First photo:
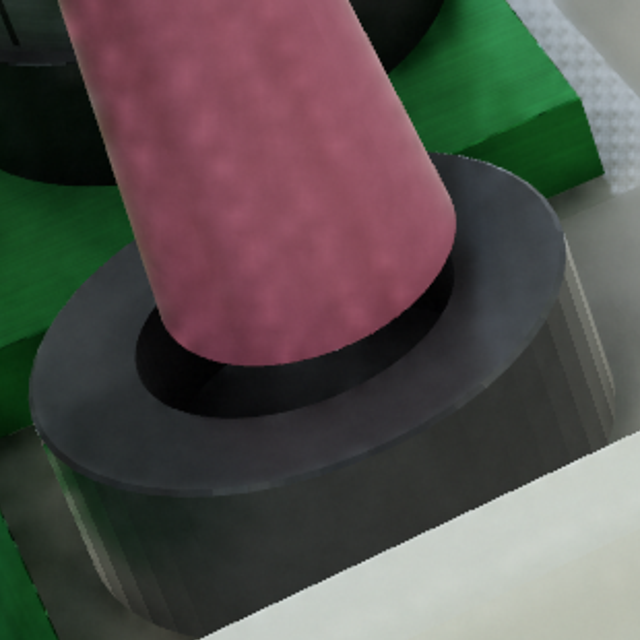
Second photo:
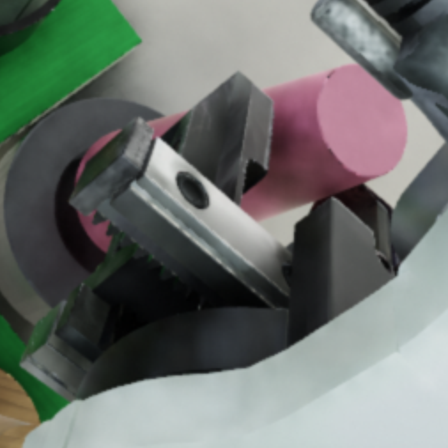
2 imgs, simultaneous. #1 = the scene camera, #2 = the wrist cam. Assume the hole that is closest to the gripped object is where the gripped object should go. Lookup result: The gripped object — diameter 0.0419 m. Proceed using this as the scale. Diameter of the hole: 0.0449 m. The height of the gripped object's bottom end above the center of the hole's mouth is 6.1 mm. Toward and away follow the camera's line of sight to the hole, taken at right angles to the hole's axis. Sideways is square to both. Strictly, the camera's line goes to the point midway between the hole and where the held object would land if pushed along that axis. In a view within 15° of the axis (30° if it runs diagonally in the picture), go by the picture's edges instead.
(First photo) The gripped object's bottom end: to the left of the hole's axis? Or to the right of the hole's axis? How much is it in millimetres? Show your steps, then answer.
Leading end at (306, 259), hole at (294, 313)
Gap along the axis ≈ 6.1 mm
Pushed straight in, it lands at (320, 295)
Its miss has a component of 30.5 px to the right
Scale that way ≈ 7.44 px/mm
Offset = 30.5 / 7.44 = 4.1 mm
Answer: 4.1 mm right

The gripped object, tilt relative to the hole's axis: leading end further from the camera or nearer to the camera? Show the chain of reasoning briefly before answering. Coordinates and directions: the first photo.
If it were straight, the gripped object would be seen about 58° from end-on
It's seen about 53° from end-on
Its back end leans 58 - 53 = 5° nearer to the camera, so its leading end points further from the camera
Answer: Further

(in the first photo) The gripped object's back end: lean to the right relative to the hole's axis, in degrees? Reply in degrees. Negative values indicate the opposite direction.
-2
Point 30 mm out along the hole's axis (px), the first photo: (224, 131)
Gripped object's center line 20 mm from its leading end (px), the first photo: (259, 147)
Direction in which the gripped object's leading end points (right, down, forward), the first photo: [0.27, 0.72, 0.64]
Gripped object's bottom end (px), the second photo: (137, 195)
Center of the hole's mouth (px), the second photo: (122, 211)
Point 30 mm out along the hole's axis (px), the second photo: (166, 187)
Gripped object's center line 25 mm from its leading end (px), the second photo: (177, 182)
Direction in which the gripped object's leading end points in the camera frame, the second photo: [-0.49, 0.21, 0.85]
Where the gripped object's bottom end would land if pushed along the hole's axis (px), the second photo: (129, 200)
